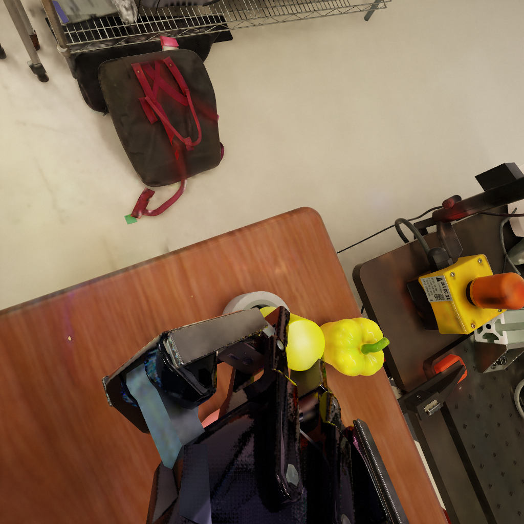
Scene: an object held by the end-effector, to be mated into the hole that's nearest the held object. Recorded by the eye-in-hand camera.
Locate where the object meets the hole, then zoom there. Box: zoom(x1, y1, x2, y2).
zoom(210, 260, 320, 370)
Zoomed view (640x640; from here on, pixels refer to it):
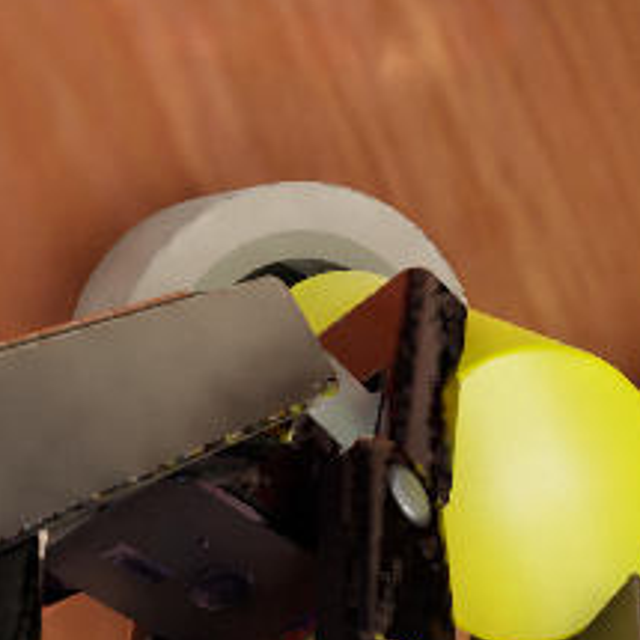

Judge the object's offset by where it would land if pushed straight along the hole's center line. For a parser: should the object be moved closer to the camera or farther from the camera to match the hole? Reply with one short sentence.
It should be moved closer to the camera.

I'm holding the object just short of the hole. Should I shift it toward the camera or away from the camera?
I should shift it toward the camera.

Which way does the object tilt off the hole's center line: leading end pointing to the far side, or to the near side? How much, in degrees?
Near side, 2°

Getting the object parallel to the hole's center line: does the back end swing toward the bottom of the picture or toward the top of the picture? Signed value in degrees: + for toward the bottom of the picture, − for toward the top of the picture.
-7

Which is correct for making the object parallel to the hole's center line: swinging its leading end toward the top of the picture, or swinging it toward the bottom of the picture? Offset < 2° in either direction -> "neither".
Down
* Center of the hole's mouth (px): (304, 373)
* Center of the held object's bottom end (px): (344, 383)
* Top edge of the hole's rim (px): (323, 259)
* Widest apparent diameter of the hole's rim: 233 px
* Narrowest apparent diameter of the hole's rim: 218 px
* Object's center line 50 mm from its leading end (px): (503, 473)
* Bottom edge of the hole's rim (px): (284, 490)
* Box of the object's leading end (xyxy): [234, 270, 449, 497]
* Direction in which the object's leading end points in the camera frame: [-0.30, 0.02, 0.95]
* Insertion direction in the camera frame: [-0.29, 0.15, 0.94]
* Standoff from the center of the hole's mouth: 0.8 cm
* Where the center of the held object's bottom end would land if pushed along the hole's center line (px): (326, 380)
